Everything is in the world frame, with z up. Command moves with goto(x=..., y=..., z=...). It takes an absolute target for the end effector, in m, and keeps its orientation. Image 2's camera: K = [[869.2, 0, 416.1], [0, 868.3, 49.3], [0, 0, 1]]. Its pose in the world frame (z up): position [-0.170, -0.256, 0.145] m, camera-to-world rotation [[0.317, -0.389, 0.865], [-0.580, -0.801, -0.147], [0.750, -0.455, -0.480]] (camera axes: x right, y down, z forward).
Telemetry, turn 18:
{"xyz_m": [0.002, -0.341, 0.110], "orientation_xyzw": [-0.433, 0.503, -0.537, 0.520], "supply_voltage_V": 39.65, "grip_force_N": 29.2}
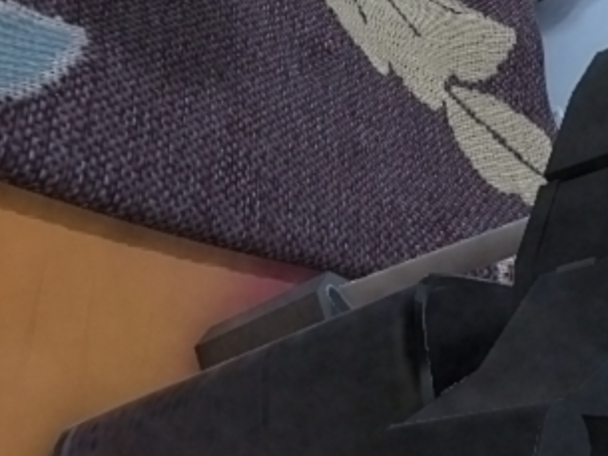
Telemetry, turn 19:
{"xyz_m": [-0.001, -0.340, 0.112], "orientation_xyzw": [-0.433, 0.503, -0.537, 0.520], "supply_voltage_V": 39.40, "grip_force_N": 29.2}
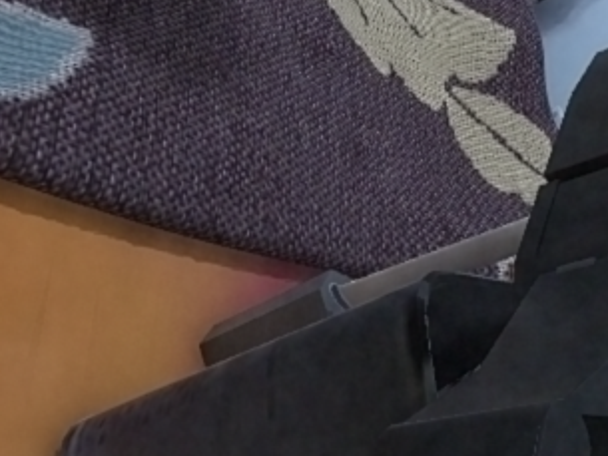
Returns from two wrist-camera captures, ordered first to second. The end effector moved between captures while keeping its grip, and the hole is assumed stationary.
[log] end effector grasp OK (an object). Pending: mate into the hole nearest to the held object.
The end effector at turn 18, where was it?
[0.002, -0.341, 0.110]
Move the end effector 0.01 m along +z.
goto(x=-0.001, y=-0.340, z=0.122)
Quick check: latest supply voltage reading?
39.40 V
